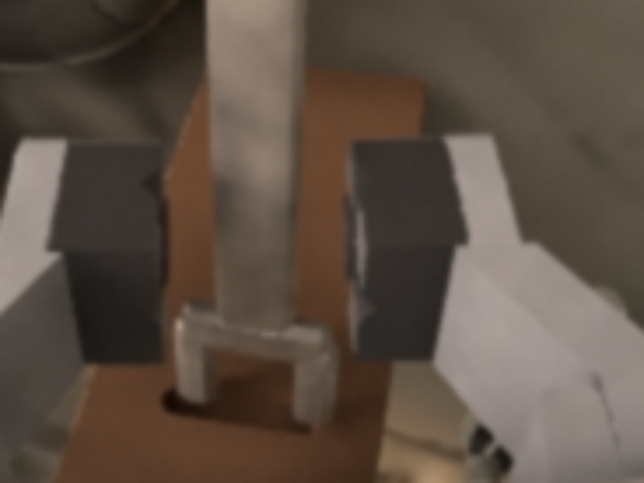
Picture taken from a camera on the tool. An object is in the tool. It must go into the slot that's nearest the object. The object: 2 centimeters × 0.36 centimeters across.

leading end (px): (255, 407)
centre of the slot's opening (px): (240, 410)
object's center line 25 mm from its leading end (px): (255, 284)
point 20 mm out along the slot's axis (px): (236, 317)
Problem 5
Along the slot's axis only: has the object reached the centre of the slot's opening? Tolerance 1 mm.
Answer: yes
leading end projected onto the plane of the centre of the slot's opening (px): (255, 410)
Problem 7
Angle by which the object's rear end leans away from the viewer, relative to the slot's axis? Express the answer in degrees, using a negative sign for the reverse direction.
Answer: 0
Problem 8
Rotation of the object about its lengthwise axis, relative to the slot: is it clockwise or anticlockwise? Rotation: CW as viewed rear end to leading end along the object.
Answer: clockwise
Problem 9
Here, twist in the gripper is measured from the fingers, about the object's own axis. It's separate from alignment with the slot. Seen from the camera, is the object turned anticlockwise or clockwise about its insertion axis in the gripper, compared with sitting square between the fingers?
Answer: Clockwise
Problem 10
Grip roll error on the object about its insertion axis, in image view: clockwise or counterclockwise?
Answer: clockwise
